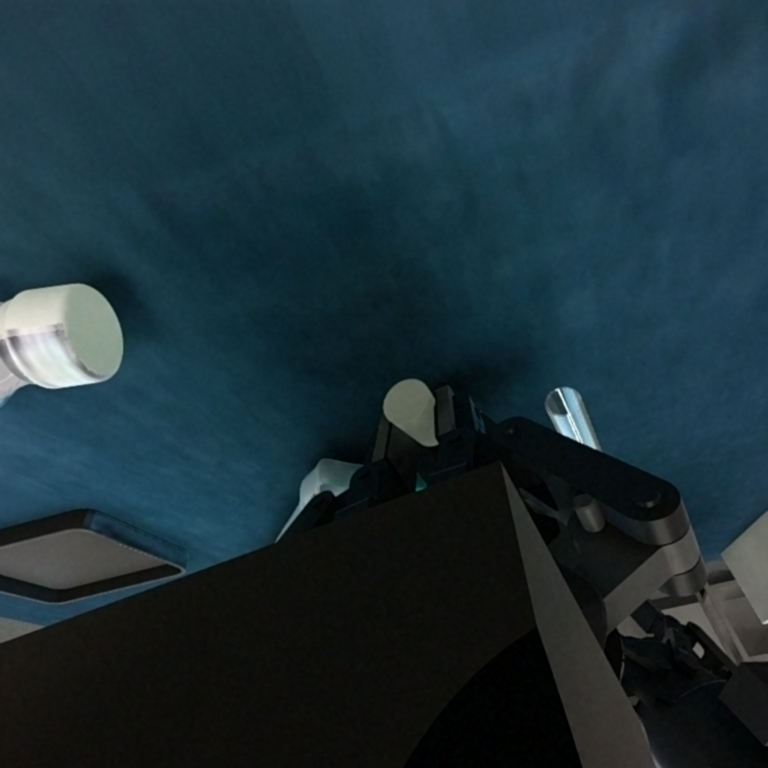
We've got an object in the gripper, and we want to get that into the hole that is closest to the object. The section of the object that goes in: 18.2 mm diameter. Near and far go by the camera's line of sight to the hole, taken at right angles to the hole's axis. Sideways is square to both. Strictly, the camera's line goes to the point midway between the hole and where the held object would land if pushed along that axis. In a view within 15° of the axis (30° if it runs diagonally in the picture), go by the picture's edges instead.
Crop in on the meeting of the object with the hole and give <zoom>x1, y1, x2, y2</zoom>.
<zoom>400, 370, 520, 490</zoom>
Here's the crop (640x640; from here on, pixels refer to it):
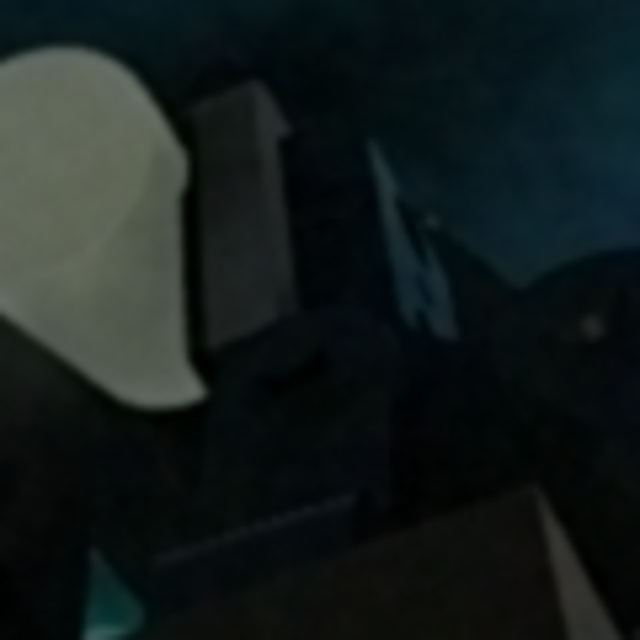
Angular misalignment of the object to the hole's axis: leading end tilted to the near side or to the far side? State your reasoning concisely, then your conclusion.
If it were straight, the object would be seen about 39° from end-on
It's seen about 35° from end-on
Its tail end leans 39 - 35 = 4° to the near side, so its leading end points to the far side
Answer: Far side
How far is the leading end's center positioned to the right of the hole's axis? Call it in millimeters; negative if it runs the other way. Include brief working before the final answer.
Leading end at [175, 319], hole at [266, 406]
Gap along the axis ≈ 16.9 mm
Pushed straight in, it lands at [258, 412]
Its miss has a component of 9.8 px left
Scale that way ≈ 11.64 px/mm
Offset = 9.8 / 11.64 = 0.8 mm
Answer: -0.8
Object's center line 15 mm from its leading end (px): [97, 237]
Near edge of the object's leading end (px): [231, 382]
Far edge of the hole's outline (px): [200, 333]
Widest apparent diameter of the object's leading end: 196 px
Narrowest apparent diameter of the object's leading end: 162 px
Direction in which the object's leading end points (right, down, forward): [0.47, 0.50, 0.73]
